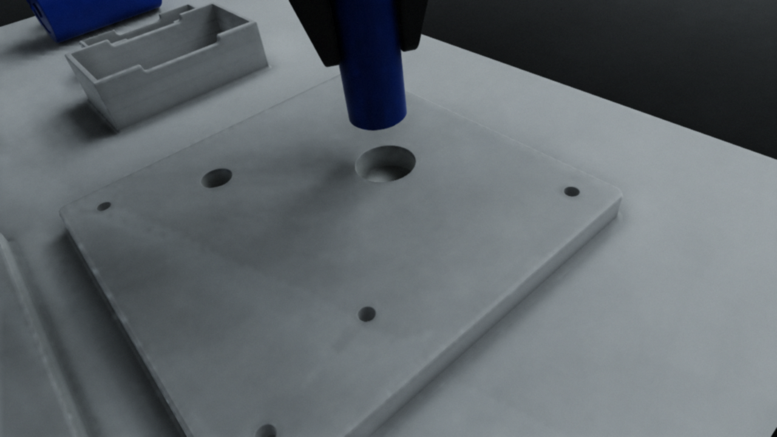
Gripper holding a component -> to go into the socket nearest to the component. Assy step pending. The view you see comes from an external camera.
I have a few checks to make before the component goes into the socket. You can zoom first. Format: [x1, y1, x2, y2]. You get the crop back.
[260, 0, 560, 300]
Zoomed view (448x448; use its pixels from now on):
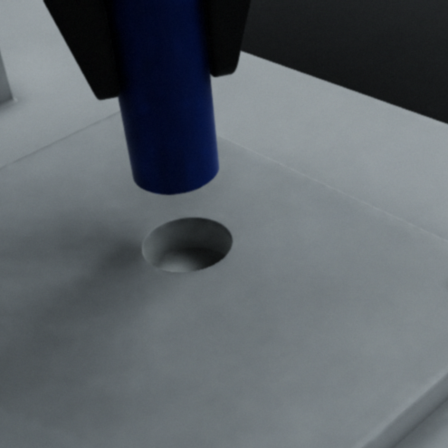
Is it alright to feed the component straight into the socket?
Not yet. Shift the component 4.3 mm nearer to the camera. Then guide it straight in.
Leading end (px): (176, 172)
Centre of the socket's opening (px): (186, 243)
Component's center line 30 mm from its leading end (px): (152, 6)
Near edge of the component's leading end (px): (179, 195)
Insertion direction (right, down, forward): [0.10, 0.73, 0.67]
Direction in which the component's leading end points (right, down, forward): [0.11, 0.74, 0.66]
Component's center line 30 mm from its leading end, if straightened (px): (154, 7)
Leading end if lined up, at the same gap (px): (179, 184)
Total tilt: 1°
